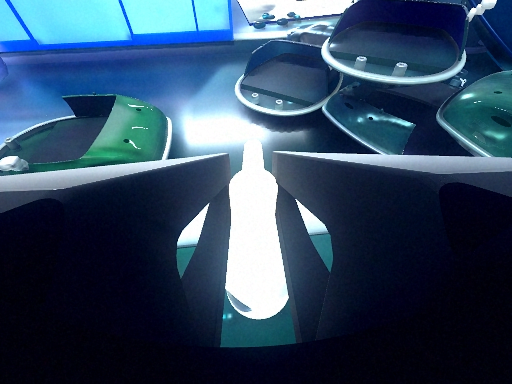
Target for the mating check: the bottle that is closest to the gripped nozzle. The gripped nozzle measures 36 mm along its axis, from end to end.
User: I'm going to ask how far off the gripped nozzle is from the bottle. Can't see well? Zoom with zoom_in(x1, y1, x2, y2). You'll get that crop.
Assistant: zoom_in(160, 110, 370, 320)
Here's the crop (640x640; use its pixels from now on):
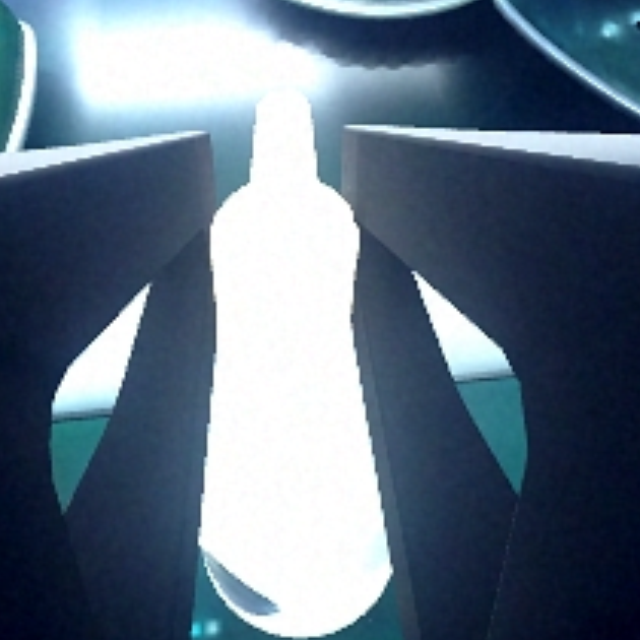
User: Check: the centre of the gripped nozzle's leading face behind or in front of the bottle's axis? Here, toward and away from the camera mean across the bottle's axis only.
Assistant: In front
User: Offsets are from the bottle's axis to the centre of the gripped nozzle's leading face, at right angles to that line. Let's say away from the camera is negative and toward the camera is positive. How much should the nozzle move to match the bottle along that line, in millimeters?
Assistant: -4 mm
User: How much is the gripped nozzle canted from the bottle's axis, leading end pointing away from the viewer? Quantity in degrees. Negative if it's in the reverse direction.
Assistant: -1
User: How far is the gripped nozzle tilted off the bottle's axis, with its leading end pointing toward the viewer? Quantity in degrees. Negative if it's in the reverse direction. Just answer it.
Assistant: 1
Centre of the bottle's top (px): [306, 392]
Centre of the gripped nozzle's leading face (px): [285, 324]
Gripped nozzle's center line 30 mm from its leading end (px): [275, 148]
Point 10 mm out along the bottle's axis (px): [307, 359]
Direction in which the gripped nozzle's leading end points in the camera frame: [0.02, 0.64, 0.76]
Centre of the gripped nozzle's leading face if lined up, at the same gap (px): [307, 299]
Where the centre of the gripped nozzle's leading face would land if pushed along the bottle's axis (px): [288, 414]
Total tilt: 1°
